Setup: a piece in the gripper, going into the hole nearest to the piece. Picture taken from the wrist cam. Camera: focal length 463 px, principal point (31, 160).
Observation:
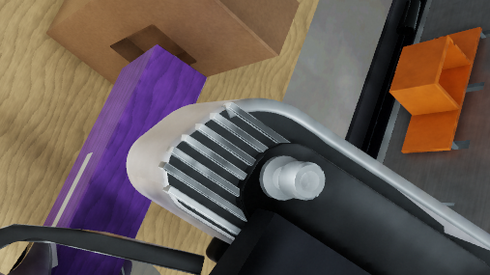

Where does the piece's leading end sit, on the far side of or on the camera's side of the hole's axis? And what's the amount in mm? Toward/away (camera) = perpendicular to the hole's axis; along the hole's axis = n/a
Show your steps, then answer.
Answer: Leading end at (162, 72), hole at (151, 53)
Gap along the axis ≈ 11.6 mm
Pushed straight in, it lands at (171, 52)
Its miss has a component of 8.9 px towards the camera
Scale that way ≈ 1.17 px/mm
Offset = 8.9 / 1.17 = 7.6 mm
=> camera's side, 7.6 mm

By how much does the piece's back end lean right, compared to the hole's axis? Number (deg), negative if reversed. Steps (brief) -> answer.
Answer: Leading end at (162, 72)
50 mm back along its center line: (119, 163)
If it were straight, that would be at (120, 163)
The difference has a component of 1.0 px left
At about 2.28 px/mm, that's 1.0 / 2.28 = 0.4 mm
Its back end leans asin(0.4 / 50) = 0° that way
=> 0

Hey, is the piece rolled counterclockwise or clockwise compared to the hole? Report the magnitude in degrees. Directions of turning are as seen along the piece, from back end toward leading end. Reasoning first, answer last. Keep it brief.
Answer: Across its leading end, its midline runs from (138, 56) to (186, 87)
Matched to the hole, that would run from (141, 54) to (183, 88)
So it's rolled about 9° counterclockwise
=> counterclockwise, 9°

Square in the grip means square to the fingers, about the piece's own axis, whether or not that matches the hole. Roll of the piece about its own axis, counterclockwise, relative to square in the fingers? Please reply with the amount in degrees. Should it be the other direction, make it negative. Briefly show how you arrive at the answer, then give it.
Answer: Across its leading end, its midline runs from (138, 56) to (186, 87)
Square in the fingers, that would run from (138, 56) to (186, 87)
So it's rolled about 0°
=> 0

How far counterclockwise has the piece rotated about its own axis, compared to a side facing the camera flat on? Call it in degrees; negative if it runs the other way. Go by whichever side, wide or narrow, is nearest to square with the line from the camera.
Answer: -20

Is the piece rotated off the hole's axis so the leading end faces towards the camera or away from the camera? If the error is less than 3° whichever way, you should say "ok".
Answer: ok
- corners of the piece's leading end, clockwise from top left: (122, 67), (157, 42), (208, 77), (167, 96)
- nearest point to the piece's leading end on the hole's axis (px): (142, 72)
